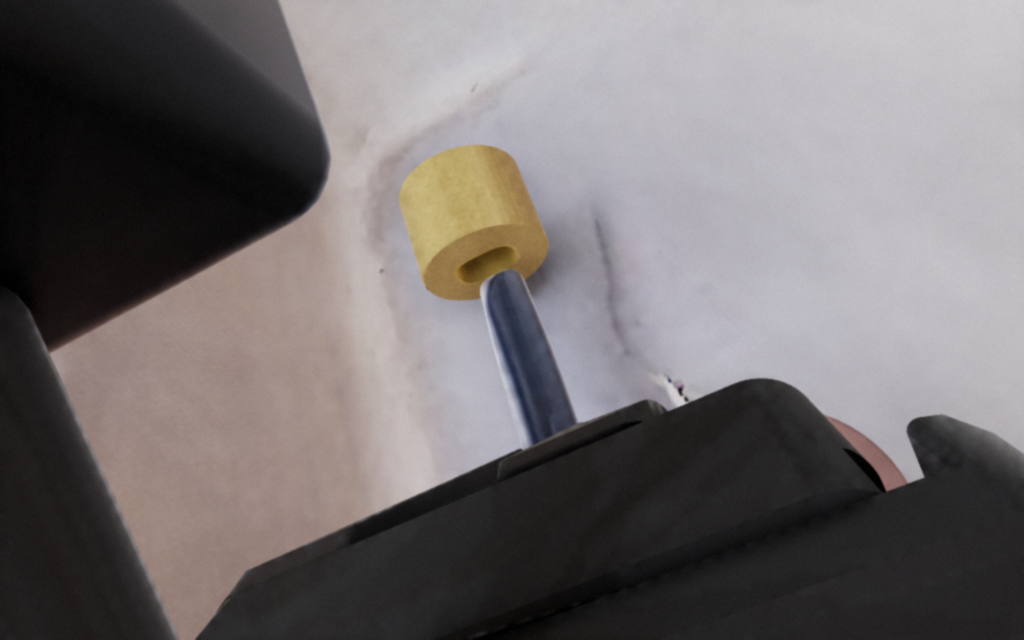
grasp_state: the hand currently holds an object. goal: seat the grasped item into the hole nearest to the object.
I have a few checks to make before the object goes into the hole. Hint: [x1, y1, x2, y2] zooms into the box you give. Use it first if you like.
[330, 190, 650, 510]
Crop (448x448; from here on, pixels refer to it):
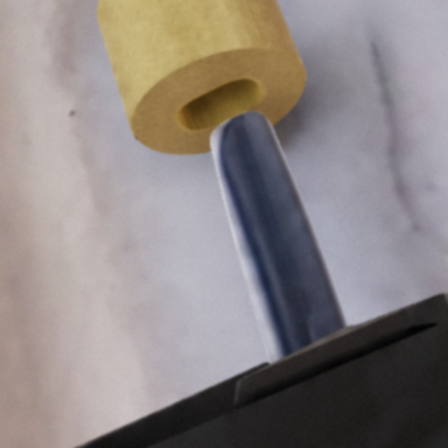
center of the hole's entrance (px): (220, 105)
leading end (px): (236, 122)
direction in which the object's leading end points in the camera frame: [-0.25, -0.76, 0.59]
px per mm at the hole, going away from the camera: 2.5
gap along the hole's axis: 6.3 mm
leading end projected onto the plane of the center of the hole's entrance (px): (227, 96)
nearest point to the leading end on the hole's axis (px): (229, 130)
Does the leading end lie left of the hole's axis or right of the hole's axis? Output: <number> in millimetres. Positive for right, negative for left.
2.0
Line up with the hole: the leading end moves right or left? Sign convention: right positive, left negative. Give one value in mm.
-2.0
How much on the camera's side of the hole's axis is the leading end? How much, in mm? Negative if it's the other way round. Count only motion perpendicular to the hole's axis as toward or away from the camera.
2.3
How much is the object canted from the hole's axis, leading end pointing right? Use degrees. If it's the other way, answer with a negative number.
1
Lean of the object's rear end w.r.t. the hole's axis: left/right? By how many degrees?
left, 1°
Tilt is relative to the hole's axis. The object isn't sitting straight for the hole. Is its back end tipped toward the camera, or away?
Toward
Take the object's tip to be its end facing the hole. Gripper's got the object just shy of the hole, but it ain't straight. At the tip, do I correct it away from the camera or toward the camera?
Toward
